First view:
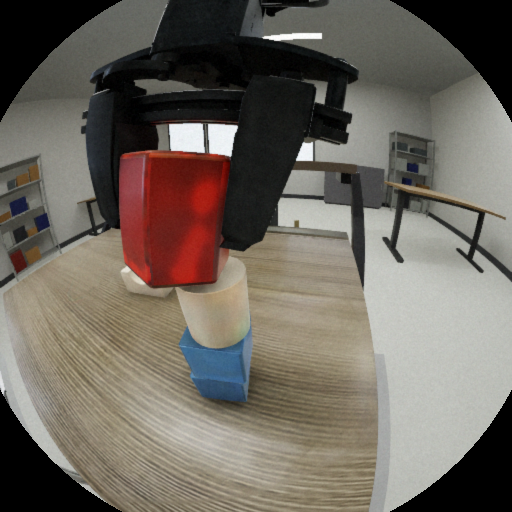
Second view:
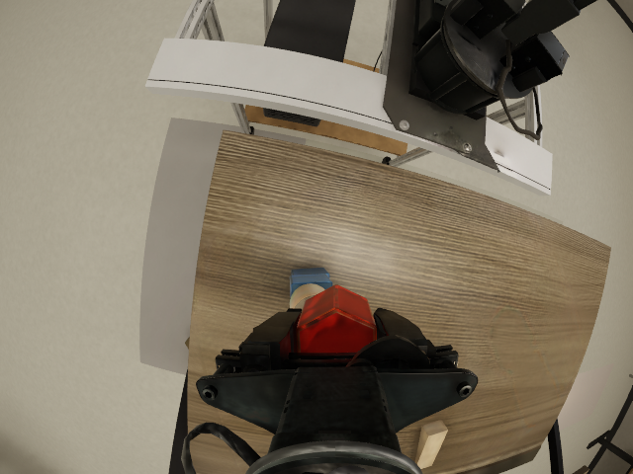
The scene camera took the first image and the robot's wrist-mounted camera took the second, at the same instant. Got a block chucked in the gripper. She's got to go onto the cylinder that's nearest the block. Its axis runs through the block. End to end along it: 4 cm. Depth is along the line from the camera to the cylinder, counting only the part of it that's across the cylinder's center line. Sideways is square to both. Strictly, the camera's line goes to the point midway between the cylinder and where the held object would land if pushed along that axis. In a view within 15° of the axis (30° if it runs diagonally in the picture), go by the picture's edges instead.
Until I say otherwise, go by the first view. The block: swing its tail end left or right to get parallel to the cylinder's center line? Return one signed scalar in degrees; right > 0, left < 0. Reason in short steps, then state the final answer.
Leading end at (177, 262)
30 mm back along its center line: (179, 183)
If it were straight, that would be at (162, 184)
The difference has a component of 16.7 px right
At about 2.89 px/mm, that's 16.7 / 2.89 = 5.8 mm
Its tail end leans asin(5.8 / 30) = 11° that way, so its leading end points left
Answer: -11

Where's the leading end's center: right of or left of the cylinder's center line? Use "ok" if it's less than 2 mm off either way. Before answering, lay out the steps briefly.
Leading end at (177, 262), cylinder at (208, 270)
Gap along the axis ≈ 4.3 mm
Pushed straight on, it lands at (179, 272)
Its miss has a component of 28.7 px left
Scale that way ≈ 2.51 px/mm
Offset = 28.7 / 2.51 = 11.4 mm
Answer: left
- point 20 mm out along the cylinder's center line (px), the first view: (201, 220)
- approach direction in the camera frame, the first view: [0.04, 0.89, 0.45]
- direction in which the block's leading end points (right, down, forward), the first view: [-0.16, 0.90, 0.41]
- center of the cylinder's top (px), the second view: (315, 317)
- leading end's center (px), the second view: (336, 315)
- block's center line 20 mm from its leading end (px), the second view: (336, 330)
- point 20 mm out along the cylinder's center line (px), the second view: (320, 329)
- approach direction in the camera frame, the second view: [-0.13, -0.07, 0.99]
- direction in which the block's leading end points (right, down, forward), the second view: [0.06, -0.12, 0.99]
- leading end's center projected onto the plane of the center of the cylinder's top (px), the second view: (334, 313)
